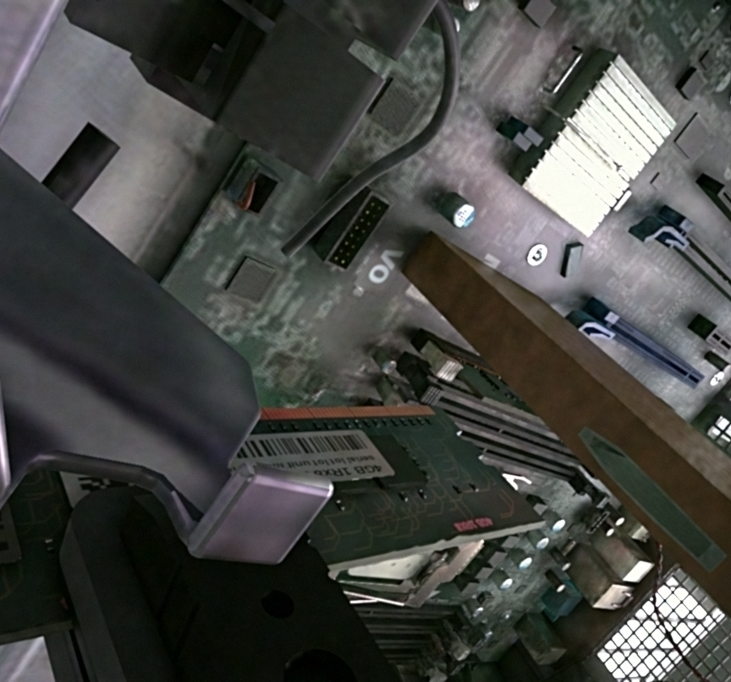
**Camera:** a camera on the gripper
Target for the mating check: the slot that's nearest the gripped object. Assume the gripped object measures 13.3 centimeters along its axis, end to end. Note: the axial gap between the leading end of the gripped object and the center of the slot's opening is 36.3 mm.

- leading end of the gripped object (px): [486, 461]
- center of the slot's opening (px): [643, 491]
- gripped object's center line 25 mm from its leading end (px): [382, 472]
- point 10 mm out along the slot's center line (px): [620, 483]
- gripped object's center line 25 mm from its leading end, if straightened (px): [391, 433]
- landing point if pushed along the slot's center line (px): [586, 491]

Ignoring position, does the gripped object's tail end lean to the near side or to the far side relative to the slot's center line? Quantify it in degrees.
0.6° to the far side

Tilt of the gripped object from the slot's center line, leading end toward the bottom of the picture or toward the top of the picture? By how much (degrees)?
14.4° up

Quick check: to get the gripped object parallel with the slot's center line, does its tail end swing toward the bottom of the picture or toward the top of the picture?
up

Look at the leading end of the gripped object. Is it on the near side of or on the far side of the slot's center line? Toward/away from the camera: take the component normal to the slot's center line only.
far side

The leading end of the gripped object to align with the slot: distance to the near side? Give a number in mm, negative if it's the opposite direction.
12
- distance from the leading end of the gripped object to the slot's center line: 13 mm
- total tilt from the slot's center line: 14.4°
